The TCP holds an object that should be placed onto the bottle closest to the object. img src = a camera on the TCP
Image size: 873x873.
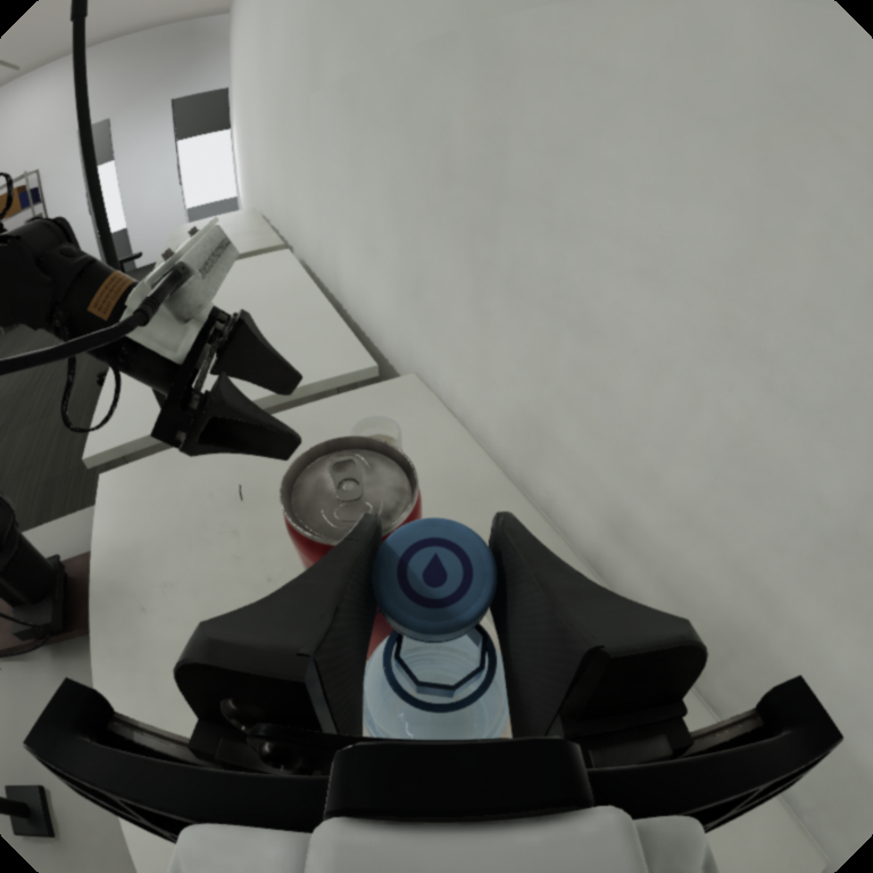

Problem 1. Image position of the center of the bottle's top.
(441, 646)
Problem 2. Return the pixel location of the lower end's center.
(433, 587)
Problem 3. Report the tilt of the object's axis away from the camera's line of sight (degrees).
16 deg
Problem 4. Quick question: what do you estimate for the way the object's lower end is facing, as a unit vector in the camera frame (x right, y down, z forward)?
[-0.03, 0.60, 0.80]
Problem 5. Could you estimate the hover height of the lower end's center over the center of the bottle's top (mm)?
6.3 mm
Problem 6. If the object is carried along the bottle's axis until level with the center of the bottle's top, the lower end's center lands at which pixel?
(433, 596)
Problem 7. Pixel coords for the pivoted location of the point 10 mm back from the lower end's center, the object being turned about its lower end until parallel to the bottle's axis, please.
(434, 569)
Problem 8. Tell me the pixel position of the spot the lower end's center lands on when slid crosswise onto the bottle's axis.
(442, 638)
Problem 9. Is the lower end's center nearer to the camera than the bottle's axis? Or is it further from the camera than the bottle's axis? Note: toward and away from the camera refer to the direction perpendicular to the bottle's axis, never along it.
further
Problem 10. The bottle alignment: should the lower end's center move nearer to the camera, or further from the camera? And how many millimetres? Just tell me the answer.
nearer, 14.8 mm
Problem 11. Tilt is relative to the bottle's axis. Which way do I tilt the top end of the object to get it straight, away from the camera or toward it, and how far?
Away from the camera, 11 degrees
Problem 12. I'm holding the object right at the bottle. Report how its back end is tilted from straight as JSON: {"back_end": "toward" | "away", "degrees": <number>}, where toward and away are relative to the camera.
{"back_end": "toward", "degrees": 11}
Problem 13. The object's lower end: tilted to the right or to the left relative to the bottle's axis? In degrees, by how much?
left, 1 deg
